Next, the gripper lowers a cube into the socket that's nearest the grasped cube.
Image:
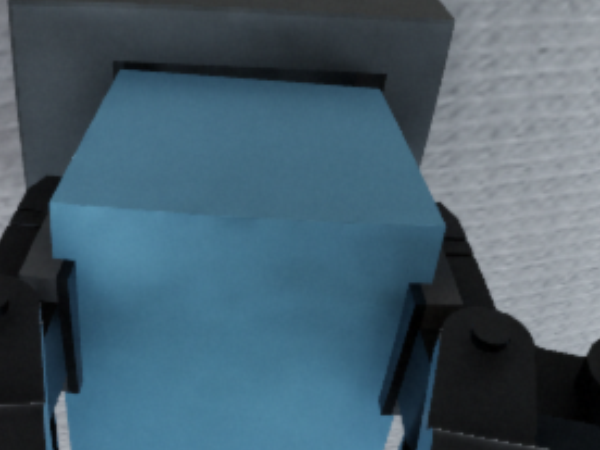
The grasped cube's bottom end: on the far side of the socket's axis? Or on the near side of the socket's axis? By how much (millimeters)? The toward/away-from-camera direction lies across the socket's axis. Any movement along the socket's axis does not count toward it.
Near side, 0.8 mm
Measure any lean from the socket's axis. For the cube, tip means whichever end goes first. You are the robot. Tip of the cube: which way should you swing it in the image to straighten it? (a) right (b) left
b
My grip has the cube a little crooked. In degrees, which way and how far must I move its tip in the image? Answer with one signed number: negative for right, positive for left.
3°
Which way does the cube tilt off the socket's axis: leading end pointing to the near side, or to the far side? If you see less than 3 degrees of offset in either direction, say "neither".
Far side
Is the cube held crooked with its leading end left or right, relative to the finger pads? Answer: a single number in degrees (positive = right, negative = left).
0
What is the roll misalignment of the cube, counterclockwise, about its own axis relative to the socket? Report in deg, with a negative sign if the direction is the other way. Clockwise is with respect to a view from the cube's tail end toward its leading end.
0
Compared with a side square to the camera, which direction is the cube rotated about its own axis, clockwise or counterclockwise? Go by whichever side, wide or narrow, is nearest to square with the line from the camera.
Clockwise
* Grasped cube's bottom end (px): (241, 195)
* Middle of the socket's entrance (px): (241, 179)
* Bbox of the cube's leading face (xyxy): [119, 69, 380, 300]
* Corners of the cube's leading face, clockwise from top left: (119, 69), (380, 87), (344, 300), (120, 284)
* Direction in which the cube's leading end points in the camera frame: [0.07, -0.34, 0.94]
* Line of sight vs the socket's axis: 37 degrees
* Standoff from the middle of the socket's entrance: 6.3 mm
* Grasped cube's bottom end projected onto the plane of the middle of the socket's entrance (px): (239, 177)
